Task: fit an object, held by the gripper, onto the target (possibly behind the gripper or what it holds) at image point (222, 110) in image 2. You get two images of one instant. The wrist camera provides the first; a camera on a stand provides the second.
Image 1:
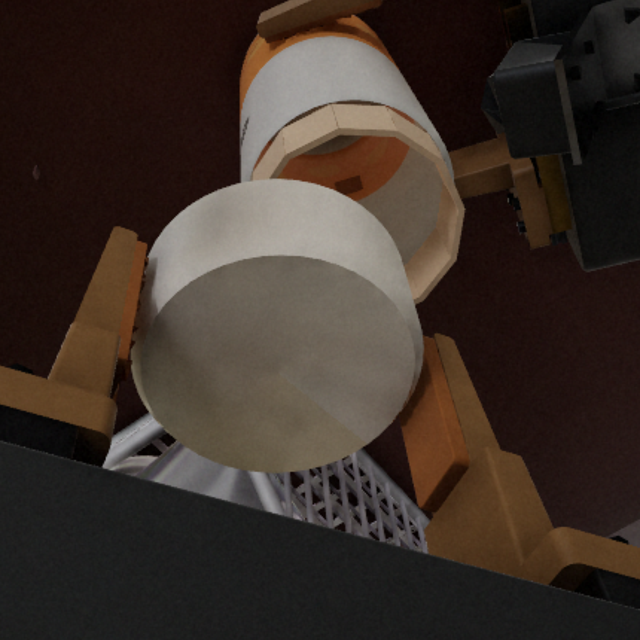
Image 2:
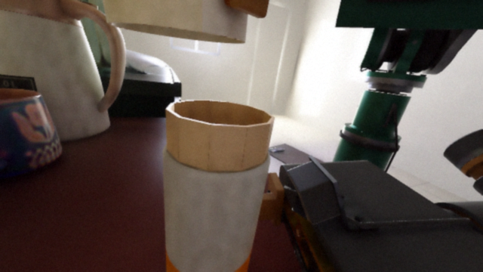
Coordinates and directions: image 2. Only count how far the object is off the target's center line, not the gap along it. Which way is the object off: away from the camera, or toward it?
away
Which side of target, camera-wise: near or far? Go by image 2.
Far.
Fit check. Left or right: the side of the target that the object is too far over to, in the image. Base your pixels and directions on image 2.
Left
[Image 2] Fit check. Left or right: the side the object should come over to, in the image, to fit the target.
Right
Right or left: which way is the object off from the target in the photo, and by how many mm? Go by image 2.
Left, 18.0 mm
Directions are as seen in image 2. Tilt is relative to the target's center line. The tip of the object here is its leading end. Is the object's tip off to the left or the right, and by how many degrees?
The right, 2°
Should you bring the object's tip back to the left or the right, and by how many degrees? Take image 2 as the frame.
The left, 2°
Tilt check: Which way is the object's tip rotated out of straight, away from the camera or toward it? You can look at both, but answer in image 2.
The tip is rotated 4° away from the camera.
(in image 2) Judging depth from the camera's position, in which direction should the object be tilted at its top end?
Away from the camera's position
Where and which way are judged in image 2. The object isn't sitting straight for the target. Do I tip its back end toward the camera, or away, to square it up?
Away
